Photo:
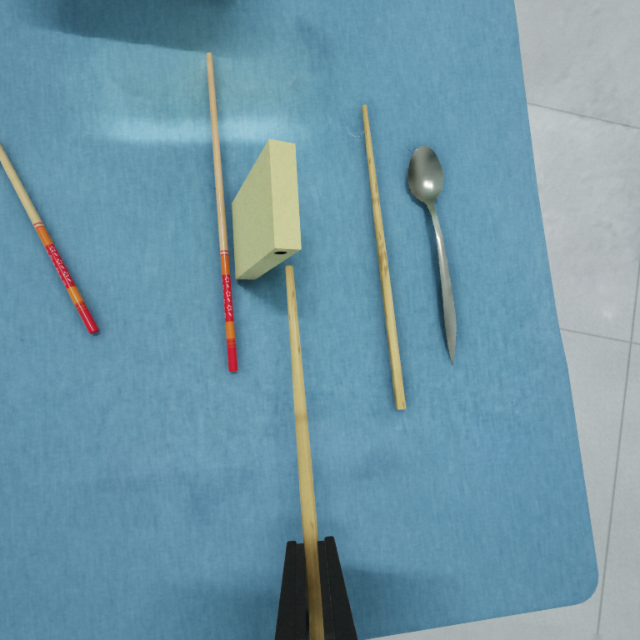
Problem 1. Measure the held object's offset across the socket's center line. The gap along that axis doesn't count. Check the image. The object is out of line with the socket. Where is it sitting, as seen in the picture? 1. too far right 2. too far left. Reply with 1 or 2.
1
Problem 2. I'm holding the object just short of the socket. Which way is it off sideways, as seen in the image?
Right.
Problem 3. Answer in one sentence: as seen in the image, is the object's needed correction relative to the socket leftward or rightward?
Its needed correction is leftward.
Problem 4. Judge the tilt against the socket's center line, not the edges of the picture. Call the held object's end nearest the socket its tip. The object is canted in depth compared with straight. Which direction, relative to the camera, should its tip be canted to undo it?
Toward the camera
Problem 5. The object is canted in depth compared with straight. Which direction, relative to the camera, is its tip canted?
Away from the camera
